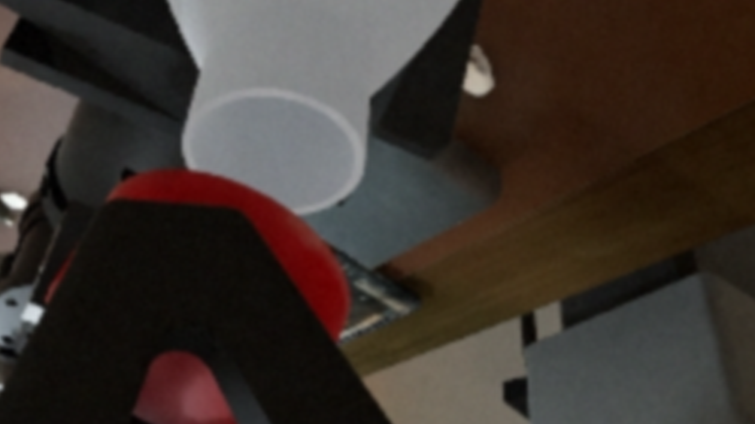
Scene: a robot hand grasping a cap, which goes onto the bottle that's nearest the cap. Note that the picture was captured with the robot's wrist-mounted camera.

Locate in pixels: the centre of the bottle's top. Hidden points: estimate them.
(271, 157)
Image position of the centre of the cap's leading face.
(221, 265)
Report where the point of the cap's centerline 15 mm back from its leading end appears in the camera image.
(168, 368)
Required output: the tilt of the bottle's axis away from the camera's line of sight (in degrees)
47 deg
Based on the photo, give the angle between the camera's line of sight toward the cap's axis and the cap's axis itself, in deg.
56 deg
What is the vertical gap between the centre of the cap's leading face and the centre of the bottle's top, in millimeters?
20 mm
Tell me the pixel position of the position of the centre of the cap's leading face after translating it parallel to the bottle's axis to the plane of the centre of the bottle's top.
(248, 142)
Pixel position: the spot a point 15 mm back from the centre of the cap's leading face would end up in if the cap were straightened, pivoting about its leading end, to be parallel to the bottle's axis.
(196, 378)
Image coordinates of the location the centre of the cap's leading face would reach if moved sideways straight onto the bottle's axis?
(247, 280)
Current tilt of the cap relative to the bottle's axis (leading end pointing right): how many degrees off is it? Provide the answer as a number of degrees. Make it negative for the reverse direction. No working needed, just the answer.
12
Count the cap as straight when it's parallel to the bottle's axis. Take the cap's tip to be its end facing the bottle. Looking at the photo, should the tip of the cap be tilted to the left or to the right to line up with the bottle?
To the left.
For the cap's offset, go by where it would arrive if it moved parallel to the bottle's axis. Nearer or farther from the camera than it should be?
nearer
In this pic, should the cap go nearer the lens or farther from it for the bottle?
Farther
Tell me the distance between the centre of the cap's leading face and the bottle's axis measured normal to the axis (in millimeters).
4 mm
